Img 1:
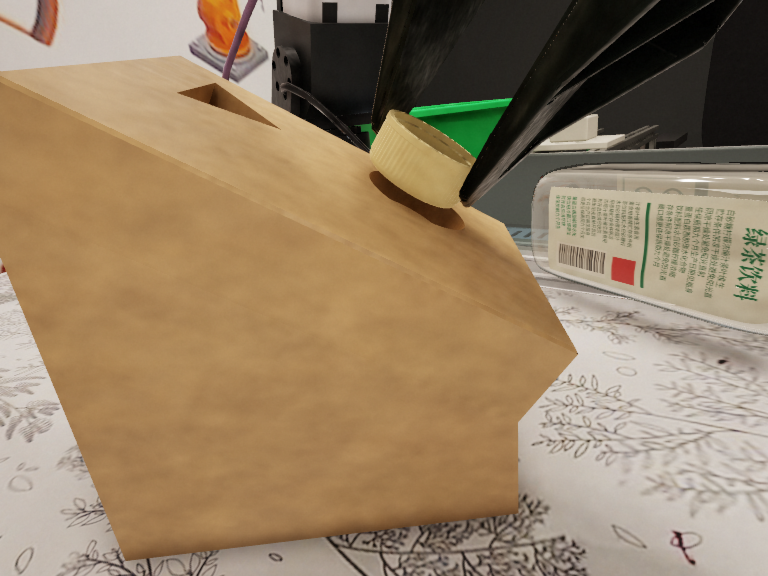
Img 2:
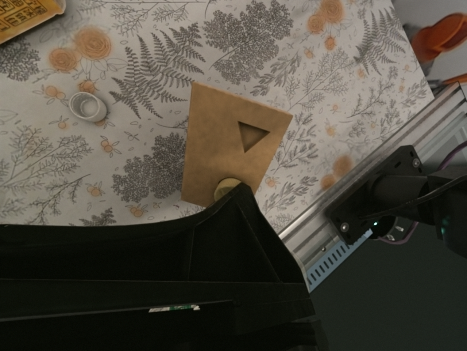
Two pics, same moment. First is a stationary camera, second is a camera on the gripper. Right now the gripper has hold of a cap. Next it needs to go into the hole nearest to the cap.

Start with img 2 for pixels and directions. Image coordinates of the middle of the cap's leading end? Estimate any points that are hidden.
(232, 189)
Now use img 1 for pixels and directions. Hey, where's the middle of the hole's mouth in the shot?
(417, 199)
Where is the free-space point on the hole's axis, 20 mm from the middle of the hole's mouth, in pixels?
(452, 137)
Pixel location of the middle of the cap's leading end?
(411, 180)
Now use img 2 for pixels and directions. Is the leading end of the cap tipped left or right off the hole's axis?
Right
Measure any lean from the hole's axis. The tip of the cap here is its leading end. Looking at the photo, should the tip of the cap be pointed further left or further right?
It should be pointed further left.
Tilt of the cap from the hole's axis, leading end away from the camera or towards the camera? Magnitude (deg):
Towards, 2°
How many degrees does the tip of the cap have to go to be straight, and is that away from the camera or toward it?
2°, away from the camera
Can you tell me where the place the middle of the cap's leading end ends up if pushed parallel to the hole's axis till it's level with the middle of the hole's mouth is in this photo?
(233, 187)
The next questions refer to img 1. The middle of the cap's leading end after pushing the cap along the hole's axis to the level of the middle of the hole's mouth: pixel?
(405, 192)
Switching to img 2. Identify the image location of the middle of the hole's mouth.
(231, 190)
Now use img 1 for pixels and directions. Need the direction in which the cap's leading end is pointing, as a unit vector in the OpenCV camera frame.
[-0.49, 0.74, 0.46]
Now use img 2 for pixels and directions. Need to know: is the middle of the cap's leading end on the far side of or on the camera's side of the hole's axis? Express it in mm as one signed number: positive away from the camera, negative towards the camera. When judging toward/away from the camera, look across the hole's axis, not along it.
-4
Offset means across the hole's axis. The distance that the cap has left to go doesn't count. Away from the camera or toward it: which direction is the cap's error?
Toward the camera.
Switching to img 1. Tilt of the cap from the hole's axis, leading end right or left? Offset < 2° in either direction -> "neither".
Left
